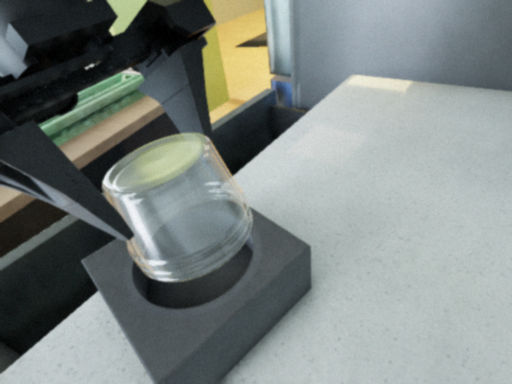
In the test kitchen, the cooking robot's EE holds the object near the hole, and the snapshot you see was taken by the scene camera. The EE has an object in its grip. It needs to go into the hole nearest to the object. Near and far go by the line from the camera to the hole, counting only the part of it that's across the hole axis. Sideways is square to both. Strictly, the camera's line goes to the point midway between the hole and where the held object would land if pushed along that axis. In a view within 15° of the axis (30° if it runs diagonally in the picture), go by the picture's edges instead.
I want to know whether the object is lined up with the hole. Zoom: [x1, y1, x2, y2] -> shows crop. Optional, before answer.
[60, 120, 290, 350]
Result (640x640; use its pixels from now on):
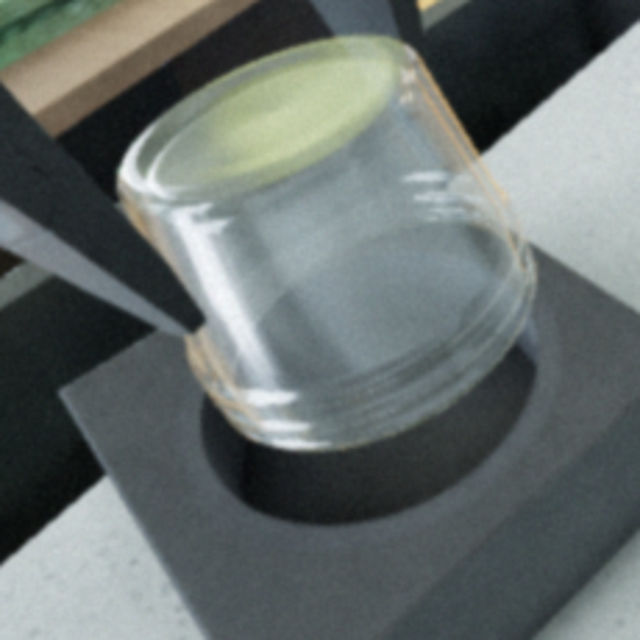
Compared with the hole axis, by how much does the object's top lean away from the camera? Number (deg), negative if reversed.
8.3
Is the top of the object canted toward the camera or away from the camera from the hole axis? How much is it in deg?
away, 8.3 degrees
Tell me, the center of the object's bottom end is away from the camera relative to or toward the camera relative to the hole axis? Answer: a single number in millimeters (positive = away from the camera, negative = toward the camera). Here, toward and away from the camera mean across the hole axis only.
6.2
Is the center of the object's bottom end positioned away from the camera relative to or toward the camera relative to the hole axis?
away
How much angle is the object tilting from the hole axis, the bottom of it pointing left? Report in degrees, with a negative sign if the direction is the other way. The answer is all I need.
-6.1
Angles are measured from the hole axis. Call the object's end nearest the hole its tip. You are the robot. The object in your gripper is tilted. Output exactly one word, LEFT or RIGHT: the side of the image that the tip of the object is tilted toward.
RIGHT
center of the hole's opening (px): (370, 367)
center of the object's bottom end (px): (380, 319)
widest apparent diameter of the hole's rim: 353 px
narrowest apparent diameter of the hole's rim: 252 px
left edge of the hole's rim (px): (201, 437)
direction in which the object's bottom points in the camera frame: [0.28, 0.79, 0.54]
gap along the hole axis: 8.4 mm
